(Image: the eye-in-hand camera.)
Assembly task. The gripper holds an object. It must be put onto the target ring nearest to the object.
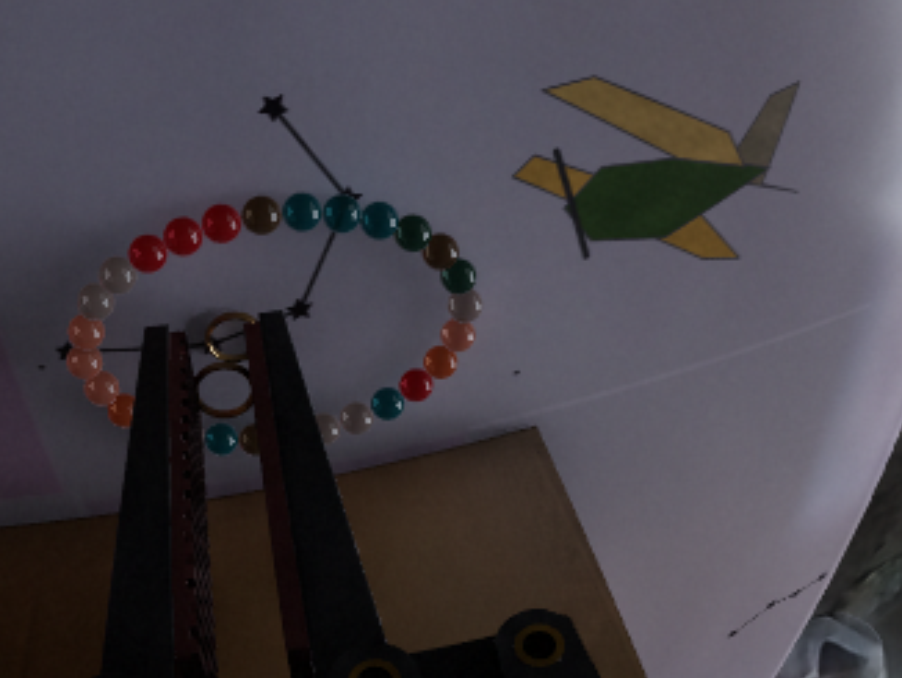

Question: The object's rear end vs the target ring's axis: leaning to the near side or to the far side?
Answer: Near side
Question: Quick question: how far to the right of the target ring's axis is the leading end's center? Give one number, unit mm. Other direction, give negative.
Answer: -3.8
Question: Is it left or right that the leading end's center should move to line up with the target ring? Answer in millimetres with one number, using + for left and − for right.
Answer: -3.8
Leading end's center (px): (222, 388)
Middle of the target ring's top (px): (236, 341)
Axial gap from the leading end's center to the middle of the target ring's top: 16.0 mm
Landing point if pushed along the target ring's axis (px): (218, 340)
